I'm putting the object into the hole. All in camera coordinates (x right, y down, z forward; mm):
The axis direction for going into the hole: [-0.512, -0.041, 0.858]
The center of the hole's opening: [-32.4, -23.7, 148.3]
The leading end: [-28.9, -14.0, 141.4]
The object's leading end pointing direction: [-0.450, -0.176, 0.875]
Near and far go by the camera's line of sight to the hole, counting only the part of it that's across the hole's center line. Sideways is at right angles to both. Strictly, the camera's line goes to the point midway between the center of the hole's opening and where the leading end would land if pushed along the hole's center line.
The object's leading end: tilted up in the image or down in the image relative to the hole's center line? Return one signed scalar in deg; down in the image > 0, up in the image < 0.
-7
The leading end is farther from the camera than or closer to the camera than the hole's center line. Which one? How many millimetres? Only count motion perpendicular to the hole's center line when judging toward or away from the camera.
2.9 mm closer
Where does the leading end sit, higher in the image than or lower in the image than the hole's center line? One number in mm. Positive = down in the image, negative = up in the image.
8.9
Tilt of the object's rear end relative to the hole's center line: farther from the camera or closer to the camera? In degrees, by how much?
6° closer
